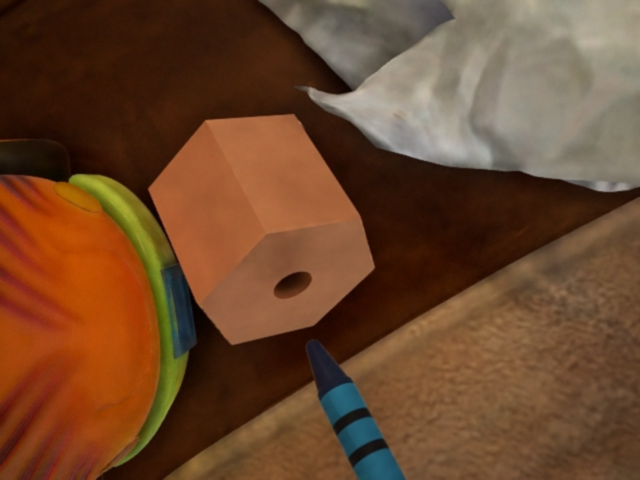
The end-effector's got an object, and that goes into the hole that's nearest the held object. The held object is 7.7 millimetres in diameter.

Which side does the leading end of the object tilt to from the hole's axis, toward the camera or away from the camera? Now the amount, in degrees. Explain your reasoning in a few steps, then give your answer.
If it were straight, the object would be seen about 64° from end-on
It's seen about 65° from end-on
Its tail end leans 65 - 64 = 1° away from the camera, so its leading end points toward the camera
=> toward, 1°
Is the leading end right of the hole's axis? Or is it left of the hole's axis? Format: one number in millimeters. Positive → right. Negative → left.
-2.2
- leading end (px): (310,341)
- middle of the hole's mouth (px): (292,285)
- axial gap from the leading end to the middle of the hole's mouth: 13.6 mm
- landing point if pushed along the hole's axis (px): (284,290)
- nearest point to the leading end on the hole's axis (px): (320,336)
